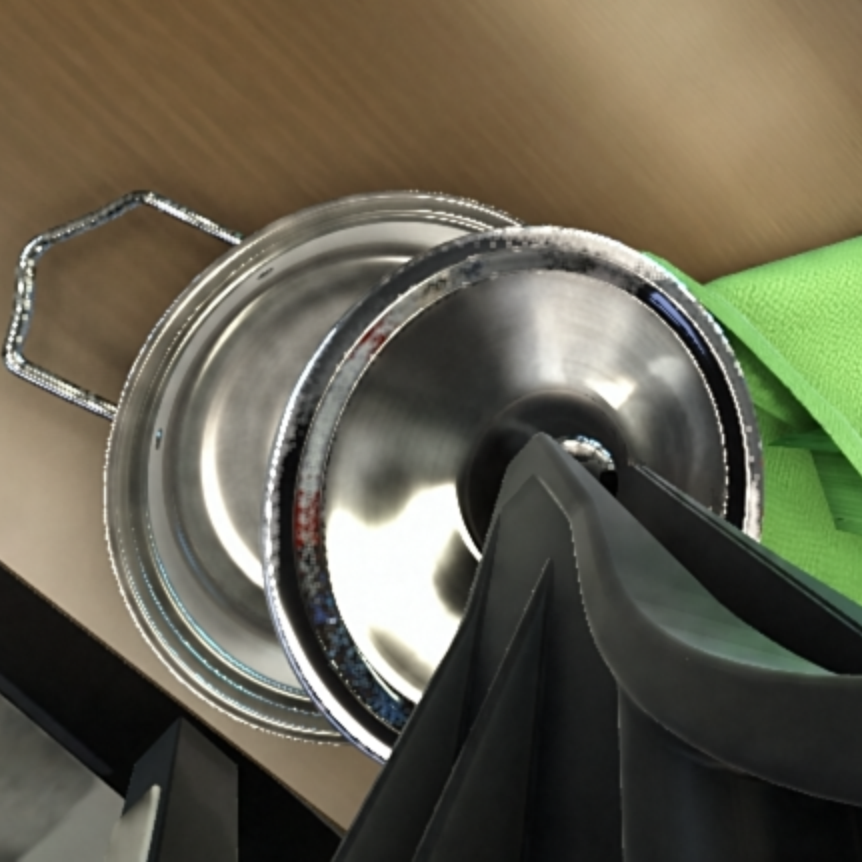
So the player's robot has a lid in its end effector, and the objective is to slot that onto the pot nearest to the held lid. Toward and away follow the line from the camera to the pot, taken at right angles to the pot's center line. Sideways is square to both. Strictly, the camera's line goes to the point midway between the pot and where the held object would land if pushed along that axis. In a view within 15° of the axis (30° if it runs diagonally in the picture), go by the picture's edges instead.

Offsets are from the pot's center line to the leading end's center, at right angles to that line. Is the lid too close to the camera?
No.

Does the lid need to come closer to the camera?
Yes.

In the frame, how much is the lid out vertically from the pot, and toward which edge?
1.1 mm, toward the bottom edge

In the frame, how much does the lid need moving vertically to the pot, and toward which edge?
1.1 mm, toward the top edge
